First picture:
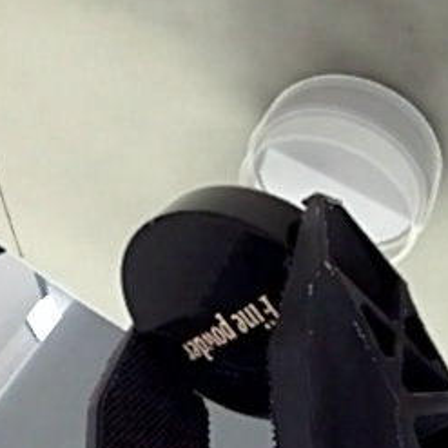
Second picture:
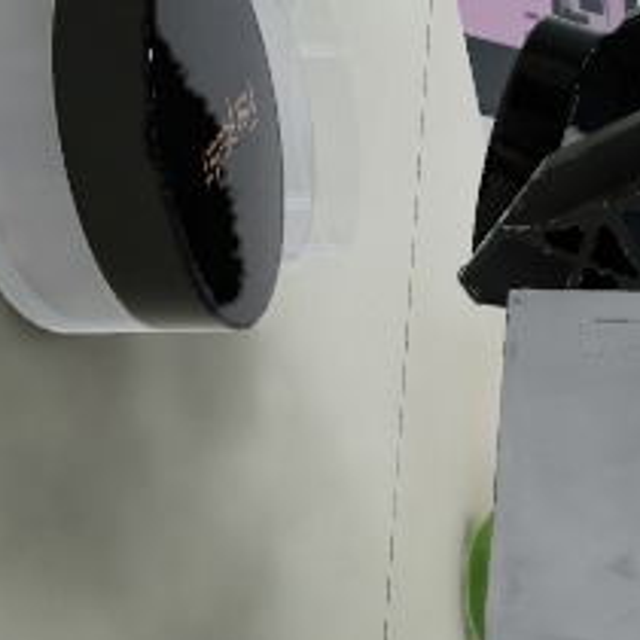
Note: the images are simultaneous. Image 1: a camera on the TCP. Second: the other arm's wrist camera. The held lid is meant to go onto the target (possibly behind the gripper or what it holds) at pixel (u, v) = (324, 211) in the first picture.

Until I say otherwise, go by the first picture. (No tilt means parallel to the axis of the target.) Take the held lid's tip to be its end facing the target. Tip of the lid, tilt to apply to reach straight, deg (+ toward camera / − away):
17°
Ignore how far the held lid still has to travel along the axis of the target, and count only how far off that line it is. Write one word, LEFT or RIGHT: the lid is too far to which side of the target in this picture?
LEFT
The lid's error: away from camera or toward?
Toward the camera.
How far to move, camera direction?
4.8 mm away from the camera.
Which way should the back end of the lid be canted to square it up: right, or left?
It should be canted right.
